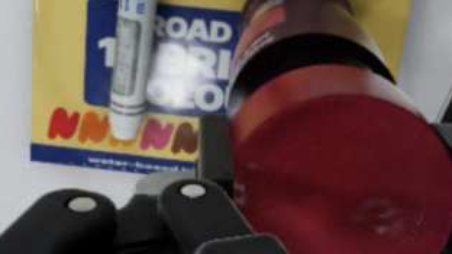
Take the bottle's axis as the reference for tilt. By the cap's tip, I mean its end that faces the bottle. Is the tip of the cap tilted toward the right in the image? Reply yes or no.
no
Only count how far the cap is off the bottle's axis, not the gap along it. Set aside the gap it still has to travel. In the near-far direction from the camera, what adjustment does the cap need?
Move it farther from the camera.
